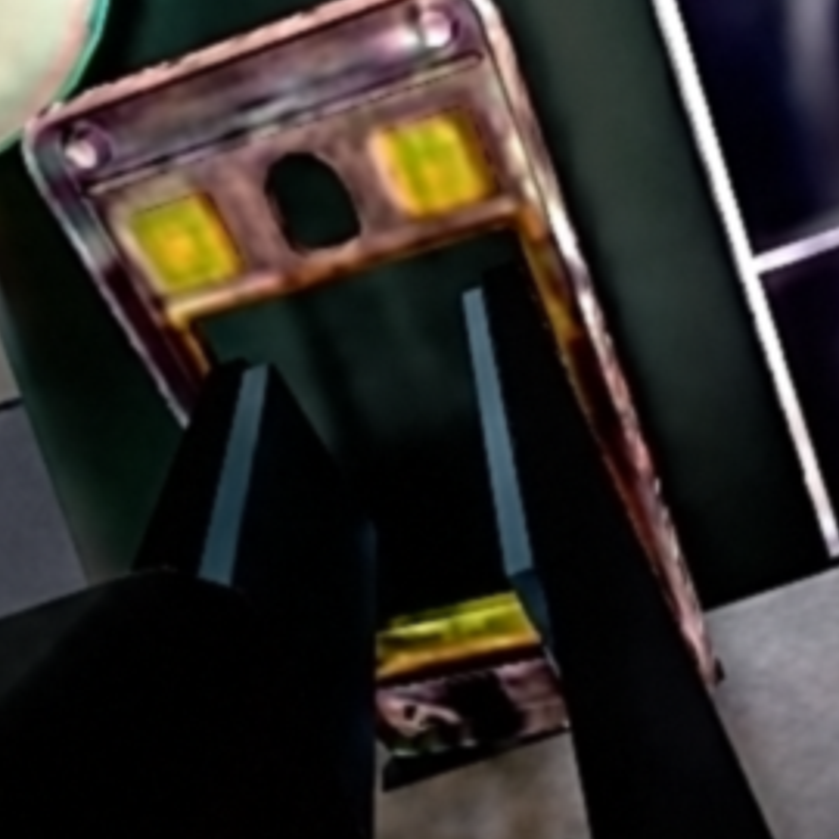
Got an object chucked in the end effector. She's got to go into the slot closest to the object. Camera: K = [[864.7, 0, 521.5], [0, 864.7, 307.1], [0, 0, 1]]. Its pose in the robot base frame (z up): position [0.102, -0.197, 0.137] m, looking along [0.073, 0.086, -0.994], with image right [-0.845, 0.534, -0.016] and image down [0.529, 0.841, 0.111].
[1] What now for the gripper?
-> Roll the object 8.7 degrees counterclockwise, as seen from its back end. Then guide it straight in.
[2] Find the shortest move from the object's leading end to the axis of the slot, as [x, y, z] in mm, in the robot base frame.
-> [0.1, 0.0, 0.1]
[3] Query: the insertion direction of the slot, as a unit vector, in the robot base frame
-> [0.20, 0.93, -0.31]
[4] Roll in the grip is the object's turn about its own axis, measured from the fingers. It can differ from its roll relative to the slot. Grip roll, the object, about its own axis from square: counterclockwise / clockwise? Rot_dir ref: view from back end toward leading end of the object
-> clockwise
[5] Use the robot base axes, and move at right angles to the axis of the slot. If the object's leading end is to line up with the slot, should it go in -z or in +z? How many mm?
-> +z, 0.1 mm
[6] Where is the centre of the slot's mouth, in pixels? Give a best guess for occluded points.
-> (549, 720)
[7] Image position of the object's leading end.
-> (549, 717)
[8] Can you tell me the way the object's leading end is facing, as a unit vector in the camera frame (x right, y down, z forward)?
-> [0.32, 0.86, 0.41]
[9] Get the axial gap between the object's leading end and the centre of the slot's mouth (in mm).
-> 0.5 mm
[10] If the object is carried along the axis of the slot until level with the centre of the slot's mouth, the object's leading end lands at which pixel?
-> (550, 719)
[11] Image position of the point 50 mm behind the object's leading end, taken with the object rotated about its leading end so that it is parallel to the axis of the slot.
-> (409, 428)
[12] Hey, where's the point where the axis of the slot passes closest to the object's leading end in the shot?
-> (548, 718)
